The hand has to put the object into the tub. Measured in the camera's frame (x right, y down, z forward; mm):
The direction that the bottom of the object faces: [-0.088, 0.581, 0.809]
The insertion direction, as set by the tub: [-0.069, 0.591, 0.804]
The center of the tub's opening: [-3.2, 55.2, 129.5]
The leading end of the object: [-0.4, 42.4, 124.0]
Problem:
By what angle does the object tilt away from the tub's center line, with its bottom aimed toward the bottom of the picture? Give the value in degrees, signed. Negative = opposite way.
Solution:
-0.7

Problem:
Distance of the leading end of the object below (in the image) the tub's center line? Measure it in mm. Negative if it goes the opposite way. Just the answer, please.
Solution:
-7

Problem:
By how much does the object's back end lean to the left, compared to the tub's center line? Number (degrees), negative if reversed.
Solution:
-1.1
